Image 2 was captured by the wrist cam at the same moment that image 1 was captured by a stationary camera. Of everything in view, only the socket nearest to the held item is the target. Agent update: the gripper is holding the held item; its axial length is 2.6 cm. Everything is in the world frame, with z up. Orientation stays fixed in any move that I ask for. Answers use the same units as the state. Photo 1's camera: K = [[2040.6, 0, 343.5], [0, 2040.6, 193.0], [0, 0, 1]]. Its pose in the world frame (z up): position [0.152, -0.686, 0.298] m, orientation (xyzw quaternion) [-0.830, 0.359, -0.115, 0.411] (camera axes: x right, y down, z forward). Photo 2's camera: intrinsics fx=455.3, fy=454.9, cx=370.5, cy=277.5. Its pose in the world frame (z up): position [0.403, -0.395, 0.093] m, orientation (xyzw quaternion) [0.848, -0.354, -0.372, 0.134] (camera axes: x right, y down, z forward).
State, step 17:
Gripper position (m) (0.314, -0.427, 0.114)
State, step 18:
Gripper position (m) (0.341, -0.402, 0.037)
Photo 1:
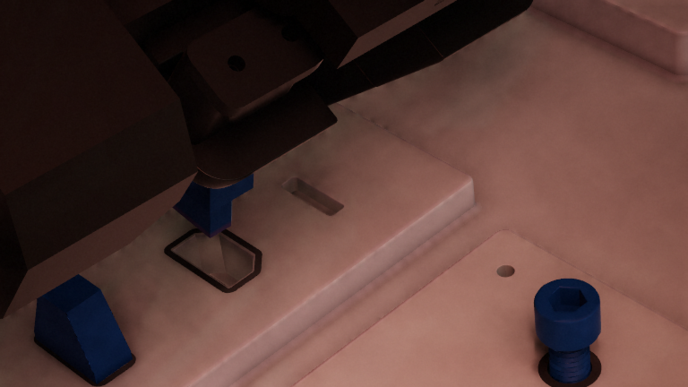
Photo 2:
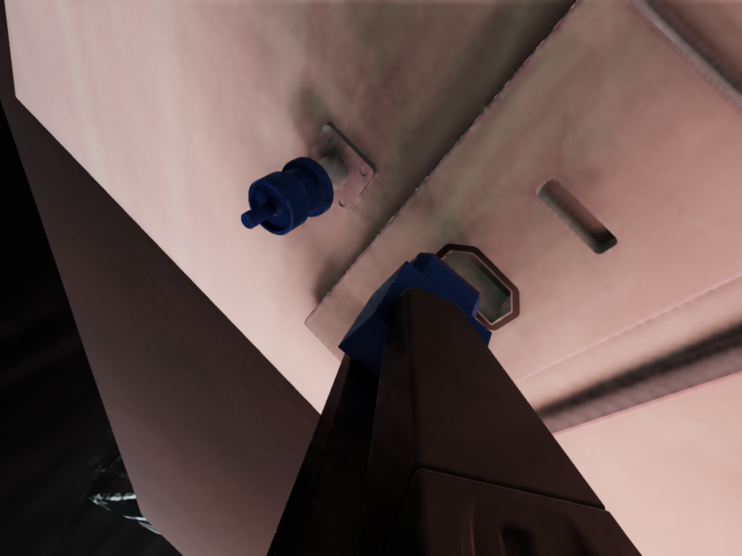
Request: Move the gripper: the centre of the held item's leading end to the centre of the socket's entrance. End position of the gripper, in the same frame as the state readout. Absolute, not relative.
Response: (0.340, -0.408, 0.028)
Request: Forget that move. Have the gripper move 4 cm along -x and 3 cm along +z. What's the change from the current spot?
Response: (-0.040, 0.000, 0.030)
